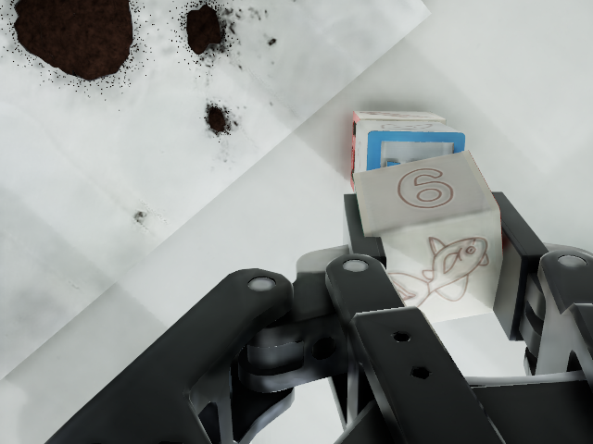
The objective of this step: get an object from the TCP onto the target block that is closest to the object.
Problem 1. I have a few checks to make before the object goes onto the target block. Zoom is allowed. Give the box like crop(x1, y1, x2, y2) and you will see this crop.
crop(280, 100, 500, 320)
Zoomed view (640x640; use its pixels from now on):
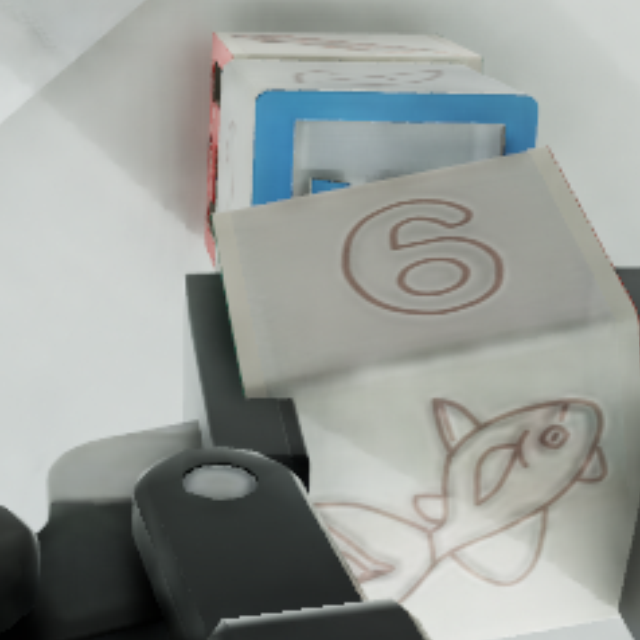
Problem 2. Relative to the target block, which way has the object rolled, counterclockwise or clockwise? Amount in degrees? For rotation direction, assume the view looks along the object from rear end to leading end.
Counterclockwise, 14°
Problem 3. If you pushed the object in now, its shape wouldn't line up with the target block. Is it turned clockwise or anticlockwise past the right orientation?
It's turned anticlockwise past it.
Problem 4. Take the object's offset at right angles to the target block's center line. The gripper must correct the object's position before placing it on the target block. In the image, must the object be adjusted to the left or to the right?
To the right
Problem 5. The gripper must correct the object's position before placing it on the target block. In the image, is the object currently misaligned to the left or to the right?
To the left
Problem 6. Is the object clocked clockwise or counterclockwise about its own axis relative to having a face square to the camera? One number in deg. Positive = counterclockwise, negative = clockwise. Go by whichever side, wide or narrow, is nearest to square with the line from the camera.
-9
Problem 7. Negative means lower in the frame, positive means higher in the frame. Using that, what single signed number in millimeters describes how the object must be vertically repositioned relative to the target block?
+3 mm
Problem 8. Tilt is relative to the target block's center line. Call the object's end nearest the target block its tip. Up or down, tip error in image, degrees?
Up 17°
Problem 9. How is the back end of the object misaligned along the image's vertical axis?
Tilted down
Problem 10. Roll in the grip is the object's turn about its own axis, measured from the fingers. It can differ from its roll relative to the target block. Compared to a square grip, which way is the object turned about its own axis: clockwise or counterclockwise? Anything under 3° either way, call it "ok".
Counterclockwise
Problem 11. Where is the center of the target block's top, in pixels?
[390, 230]
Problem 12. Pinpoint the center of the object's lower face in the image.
[396, 316]
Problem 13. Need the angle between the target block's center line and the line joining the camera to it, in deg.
16°
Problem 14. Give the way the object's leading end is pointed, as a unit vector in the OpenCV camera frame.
[-0.02, -0.53, 0.85]
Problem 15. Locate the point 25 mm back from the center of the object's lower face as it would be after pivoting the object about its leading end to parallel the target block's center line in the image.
[456, 392]
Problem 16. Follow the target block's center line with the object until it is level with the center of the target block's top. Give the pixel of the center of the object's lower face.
[348, 255]
